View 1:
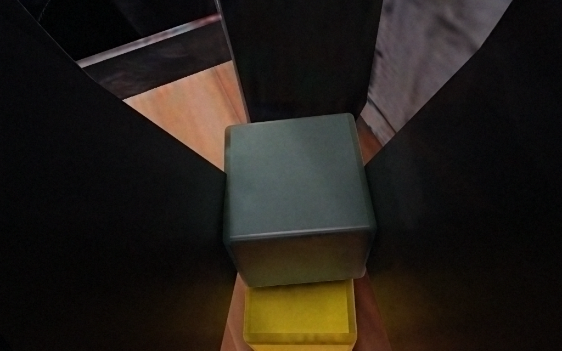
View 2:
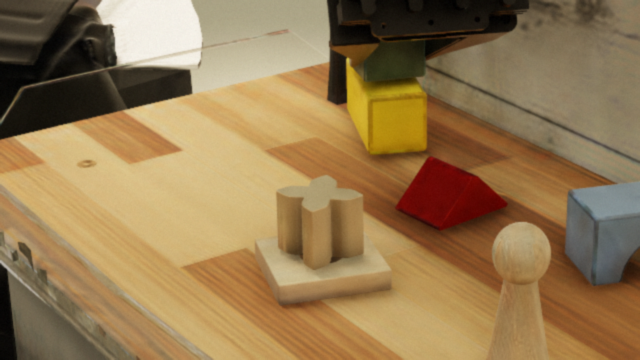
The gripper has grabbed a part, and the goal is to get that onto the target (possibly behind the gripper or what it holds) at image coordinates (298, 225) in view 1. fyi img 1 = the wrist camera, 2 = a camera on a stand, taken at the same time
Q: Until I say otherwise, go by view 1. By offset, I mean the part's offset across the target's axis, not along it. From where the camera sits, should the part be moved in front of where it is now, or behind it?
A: behind
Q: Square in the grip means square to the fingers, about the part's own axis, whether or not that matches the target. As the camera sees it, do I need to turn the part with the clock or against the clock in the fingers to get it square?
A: with
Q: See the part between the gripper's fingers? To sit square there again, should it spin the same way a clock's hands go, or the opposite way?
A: It should spin the same way as a clock's hands, by 2°.
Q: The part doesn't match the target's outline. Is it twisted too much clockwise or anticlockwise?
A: anticlockwise
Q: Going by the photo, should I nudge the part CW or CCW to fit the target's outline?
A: Nudge it 5° CW.
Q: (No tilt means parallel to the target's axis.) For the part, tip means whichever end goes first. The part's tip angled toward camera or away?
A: toward
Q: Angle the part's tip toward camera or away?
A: away
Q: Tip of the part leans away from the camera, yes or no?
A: No
